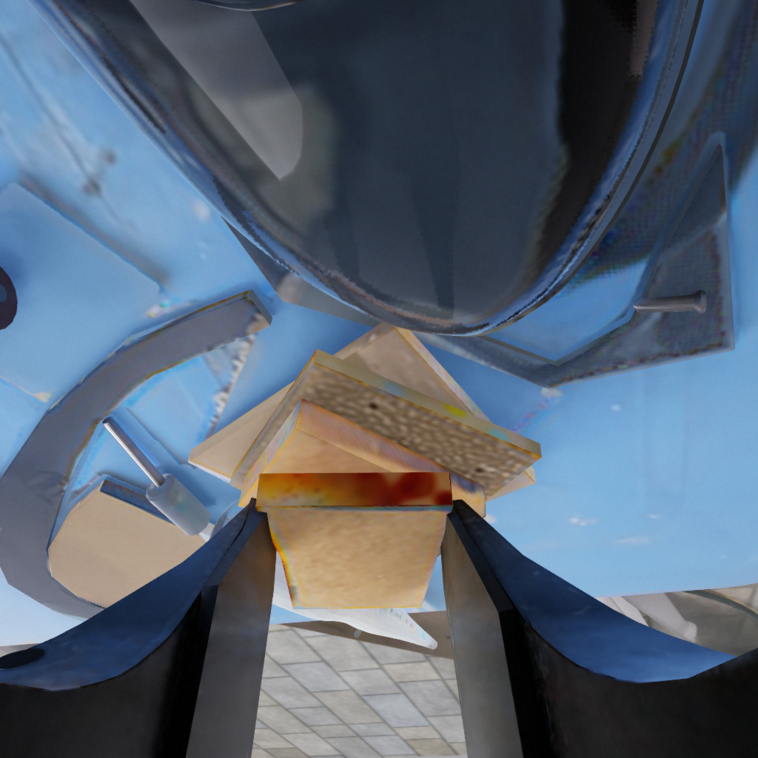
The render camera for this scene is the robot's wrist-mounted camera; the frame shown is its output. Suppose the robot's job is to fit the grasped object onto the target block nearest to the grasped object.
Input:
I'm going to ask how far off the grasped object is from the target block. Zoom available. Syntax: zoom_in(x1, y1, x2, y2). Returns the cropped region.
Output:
zoom_in(220, 318, 660, 758)
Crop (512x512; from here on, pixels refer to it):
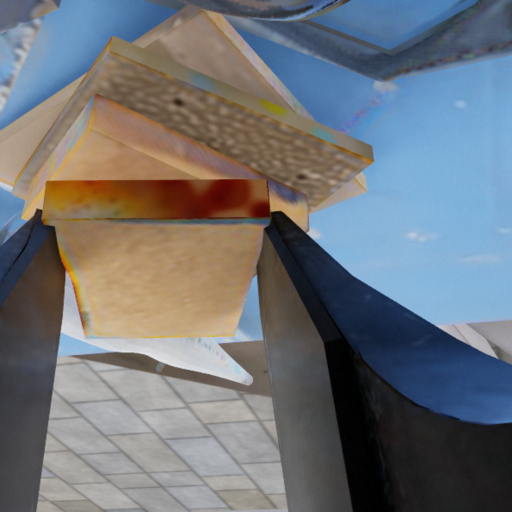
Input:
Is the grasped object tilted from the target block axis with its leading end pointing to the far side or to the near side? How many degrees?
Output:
4 deg to the near side
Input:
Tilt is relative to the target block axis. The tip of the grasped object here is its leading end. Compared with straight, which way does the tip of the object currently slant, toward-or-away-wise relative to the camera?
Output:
Toward the camera
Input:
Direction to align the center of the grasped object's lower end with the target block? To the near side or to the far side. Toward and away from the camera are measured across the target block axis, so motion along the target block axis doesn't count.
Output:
Near side
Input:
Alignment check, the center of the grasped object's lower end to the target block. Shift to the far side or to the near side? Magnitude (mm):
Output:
2.2 mm to the near side
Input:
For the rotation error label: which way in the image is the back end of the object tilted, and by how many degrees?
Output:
Right, 5°
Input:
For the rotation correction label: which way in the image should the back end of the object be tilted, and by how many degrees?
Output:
Left, 5°
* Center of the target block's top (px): [169, 222]
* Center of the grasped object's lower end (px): [158, 250]
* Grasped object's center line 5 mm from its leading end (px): [158, 273]
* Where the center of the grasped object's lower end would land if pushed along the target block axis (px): [161, 227]
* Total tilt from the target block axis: 7 deg
